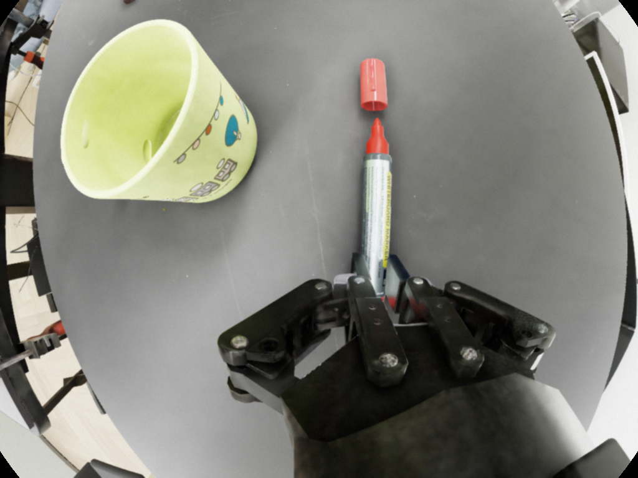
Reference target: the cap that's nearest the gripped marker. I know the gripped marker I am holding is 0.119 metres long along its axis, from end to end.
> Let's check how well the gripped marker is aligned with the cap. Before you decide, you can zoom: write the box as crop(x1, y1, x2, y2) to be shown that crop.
crop(330, 70, 430, 170)
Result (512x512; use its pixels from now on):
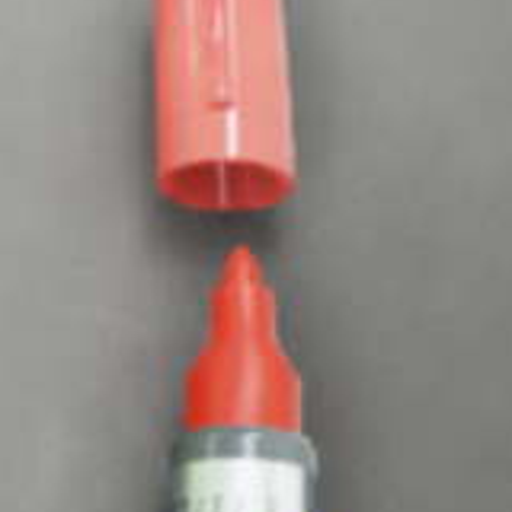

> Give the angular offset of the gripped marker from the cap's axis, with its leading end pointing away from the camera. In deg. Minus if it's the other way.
1

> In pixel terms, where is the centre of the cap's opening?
(225, 186)

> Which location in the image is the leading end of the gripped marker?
(241, 246)

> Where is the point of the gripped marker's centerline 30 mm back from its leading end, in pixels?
(242, 470)

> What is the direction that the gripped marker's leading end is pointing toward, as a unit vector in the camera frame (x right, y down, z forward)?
[0.03, -1.00, -0.07]

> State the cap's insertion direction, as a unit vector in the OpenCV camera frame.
[0.02, -1.00, -0.09]

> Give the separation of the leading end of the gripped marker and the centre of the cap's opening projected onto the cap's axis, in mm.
9.7 mm

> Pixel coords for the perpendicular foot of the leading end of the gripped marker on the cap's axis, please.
(227, 253)

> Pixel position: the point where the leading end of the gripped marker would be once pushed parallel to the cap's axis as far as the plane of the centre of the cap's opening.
(239, 178)
